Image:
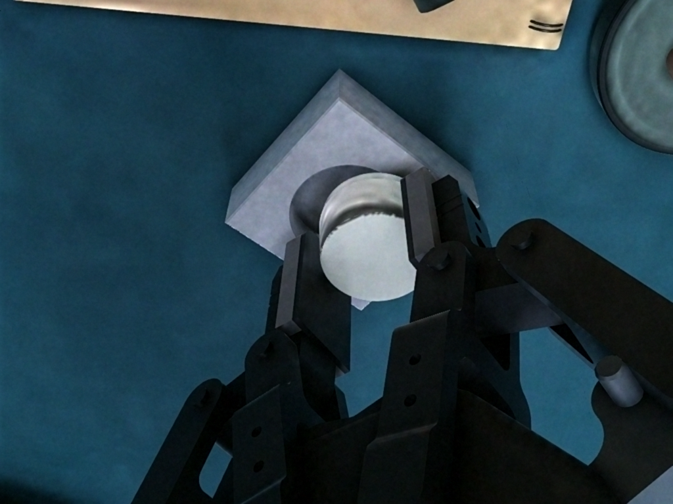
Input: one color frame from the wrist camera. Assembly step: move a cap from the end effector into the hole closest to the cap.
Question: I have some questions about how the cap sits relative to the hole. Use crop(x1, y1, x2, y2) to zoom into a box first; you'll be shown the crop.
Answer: crop(200, 60, 540, 400)
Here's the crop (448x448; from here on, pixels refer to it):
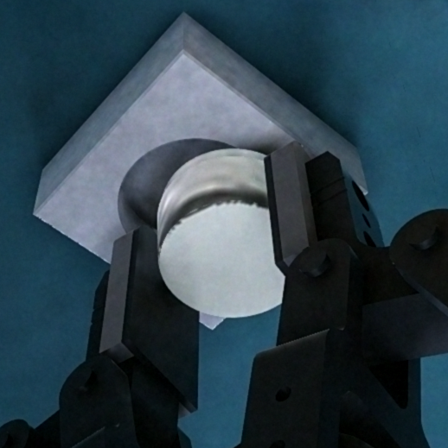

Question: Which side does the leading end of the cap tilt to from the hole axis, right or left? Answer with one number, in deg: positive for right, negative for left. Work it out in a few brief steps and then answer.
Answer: Leading end at (231, 208)
10 mm back along its center line: (232, 236)
If it were straight, that would be at (233, 235)
The difference has a component of 0.5 px left
At about 4.91 px/mm, that's 0.5 / 4.91 = 0.1 mm
Its tail end leans asin(0.1 / 10) = 1° that way, so its leading end points right
Final answer: 1

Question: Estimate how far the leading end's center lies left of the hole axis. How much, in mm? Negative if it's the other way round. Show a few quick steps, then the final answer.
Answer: Leading end at (231, 208), hole at (195, 206)
Gap along the axis ≈ 1.2 mm
Pushed straight in, it lands at (231, 205)
Its miss has a component of 35.7 px right
Scale that way ≈ 4.7 px/mm
Offset = 35.7 / 4.7 = 7.6 mm
Final answer: -7.6
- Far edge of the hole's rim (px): (198, 268)
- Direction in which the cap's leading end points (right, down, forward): [0.02, -0.60, 0.80]
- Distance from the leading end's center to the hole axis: 7.6 mm
